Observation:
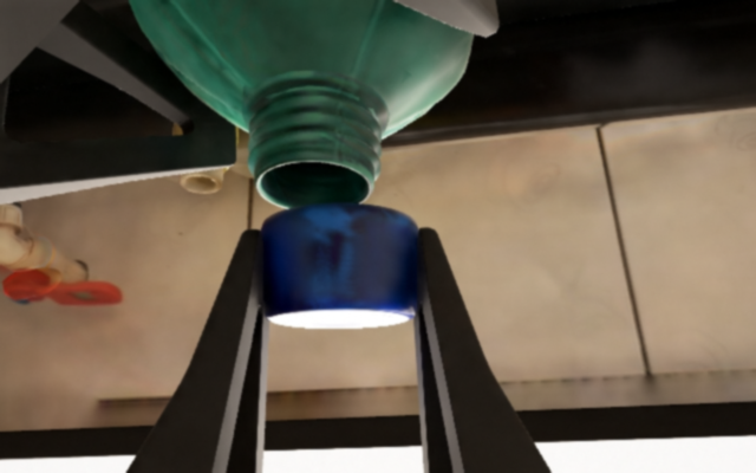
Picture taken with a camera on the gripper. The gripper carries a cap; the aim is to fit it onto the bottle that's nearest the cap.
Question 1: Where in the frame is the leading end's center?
x=340, y=228
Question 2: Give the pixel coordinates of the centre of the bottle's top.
x=314, y=189
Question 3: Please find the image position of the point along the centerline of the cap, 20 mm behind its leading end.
x=340, y=319
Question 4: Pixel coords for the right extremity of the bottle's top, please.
x=374, y=190
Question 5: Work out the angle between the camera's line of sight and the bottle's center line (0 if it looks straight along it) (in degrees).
63°
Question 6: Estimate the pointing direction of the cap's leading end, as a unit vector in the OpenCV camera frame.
[-0.02, -0.96, 0.28]
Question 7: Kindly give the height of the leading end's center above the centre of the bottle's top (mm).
10 mm
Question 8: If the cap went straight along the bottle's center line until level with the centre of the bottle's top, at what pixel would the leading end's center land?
x=340, y=188
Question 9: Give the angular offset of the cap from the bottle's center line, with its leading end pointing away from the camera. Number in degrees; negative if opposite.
-6
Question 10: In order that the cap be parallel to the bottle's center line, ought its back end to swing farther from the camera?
no
